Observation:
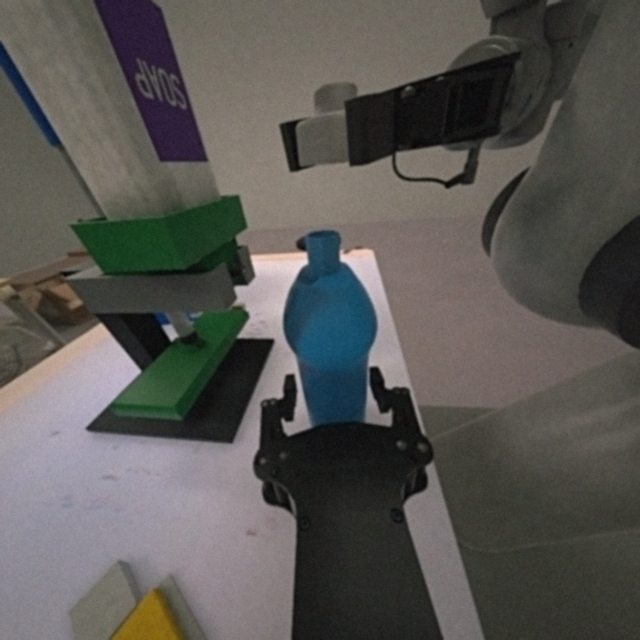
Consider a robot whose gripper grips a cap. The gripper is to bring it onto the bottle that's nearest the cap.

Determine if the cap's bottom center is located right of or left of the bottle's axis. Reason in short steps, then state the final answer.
Bottom at (336, 163), bottle at (322, 234)
Gap along the axis ≈ 29.6 mm
Pushed straight on, it lands at (339, 231)
Its miss has a component of 17.2 px right
Scale that way ≈ 1.9 px/mm
Offset = 17.2 / 1.9 = 9.1 mm
=> right
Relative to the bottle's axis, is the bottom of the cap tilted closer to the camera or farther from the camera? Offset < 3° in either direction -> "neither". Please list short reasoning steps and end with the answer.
Bottom at (336, 163)
20 mm back along its center line: (335, 101)
If it were straight, that would be at (335, 101)
The difference has a component of 0.1 px farther from the camera
At about 0.59 px/mm, that's 0.1 / 0.59 = 0.2 mm
Its back end leans asin(0.2 / 20) = 1° that way, so its bottom points closer to the camera
=> neither
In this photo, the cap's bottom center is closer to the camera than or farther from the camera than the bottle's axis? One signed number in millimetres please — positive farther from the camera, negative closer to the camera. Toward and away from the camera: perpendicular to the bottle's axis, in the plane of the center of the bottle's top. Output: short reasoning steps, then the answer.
Bottom at (336, 163), bottle at (322, 234)
Gap along the axis ≈ 29.6 mm
Pushed straight on, it lands at (339, 231)
Its miss has a component of 1.0 px farther from the camera
Scale that way ≈ 0.49 px/mm
Offset = 1.0 / 0.49 = 2.0 mm
=> 2.0
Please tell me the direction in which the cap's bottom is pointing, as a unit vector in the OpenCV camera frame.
[0.08, 0.82, 0.57]
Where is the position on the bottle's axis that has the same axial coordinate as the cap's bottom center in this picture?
(316, 165)
